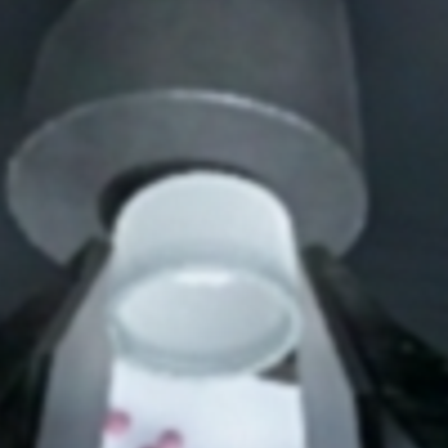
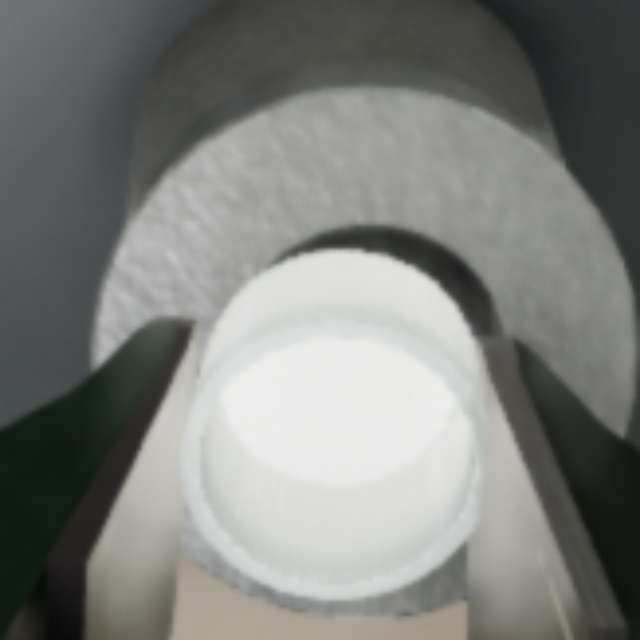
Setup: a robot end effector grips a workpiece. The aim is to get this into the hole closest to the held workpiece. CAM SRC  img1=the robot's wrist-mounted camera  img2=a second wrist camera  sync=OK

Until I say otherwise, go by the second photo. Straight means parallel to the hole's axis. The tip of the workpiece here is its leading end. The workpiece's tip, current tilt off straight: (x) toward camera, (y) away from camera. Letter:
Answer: x
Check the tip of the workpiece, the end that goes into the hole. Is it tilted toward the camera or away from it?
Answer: Toward the camera
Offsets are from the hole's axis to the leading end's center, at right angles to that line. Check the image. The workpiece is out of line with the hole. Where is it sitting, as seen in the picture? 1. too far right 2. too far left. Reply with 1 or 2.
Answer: 2
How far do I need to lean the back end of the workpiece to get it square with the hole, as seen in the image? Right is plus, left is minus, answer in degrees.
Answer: 3°
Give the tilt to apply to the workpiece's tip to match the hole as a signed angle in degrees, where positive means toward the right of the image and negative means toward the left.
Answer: -3°
